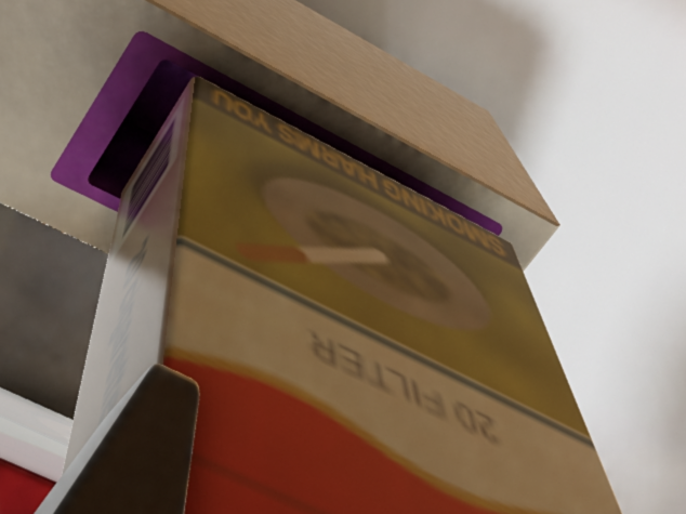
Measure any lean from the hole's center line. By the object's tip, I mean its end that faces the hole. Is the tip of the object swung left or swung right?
It's swung right.
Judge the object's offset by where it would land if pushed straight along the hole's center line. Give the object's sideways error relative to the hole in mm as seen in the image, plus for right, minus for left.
+4.9 mm
